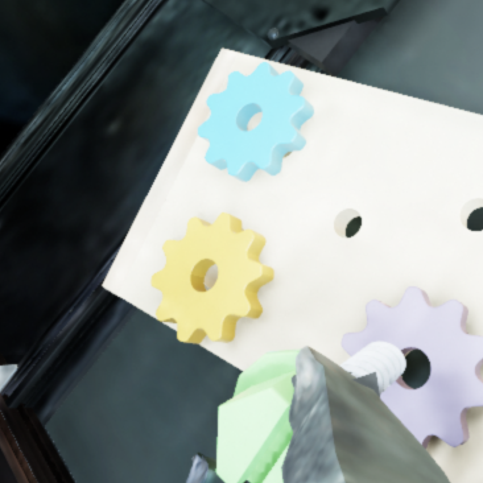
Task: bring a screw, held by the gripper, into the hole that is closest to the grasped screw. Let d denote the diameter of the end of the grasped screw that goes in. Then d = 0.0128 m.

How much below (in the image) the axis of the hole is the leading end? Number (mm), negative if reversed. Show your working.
Leading end at x=388, y=358, hole at x=411, y=368
Gap along the axis ≈ 28.7 mm
Pushed straight in, it lands at x=417, y=362
Its miss has a component of 6.1 px toward the top of the picture
Scale that way ≈ 3.16 px/mm
Offset = 6.1 / 3.16 = 1.9 mm
Answer: -1.9
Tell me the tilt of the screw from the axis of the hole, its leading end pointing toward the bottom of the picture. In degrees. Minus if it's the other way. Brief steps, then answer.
Leading end at x=388, y=358
50 mm back along its center line: x=295, y=436
If it were straight, that would be at x=307, y=346
The difference has a component of 91.6 px toward the bottom of the picture
At about 5.14 px/mm, that's 91.6 / 5.14 = 17.8 mm
Its back end leans asin(17.8 / 50) = 21° that way, so its leading end points toward the top of the picture
Answer: -21
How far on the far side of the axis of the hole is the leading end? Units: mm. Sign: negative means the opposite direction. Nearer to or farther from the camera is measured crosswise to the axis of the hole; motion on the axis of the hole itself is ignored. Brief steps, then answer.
Leading end at x=388, y=358, hole at x=411, y=368
Gap along the axis ≈ 28.7 mm
Pushed straight in, it lands at x=417, y=362
Its miss has a component of 6.3 px to the near side
Scale that way ≈ 2.93 px/mm
Offset = 6.3 / 2.93 = 2.2 mm
Answer: -2.2
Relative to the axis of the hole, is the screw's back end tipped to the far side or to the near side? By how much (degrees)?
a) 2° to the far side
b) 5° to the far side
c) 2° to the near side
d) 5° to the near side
a
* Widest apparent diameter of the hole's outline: 42 px
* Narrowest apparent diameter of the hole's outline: 38 px
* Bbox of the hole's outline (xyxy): [392, 347, 430, 389]
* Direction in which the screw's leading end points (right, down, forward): [0.42, -0.06, 0.91]
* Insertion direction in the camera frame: [0.37, 0.30, 0.88]
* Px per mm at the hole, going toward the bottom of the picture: 3.2
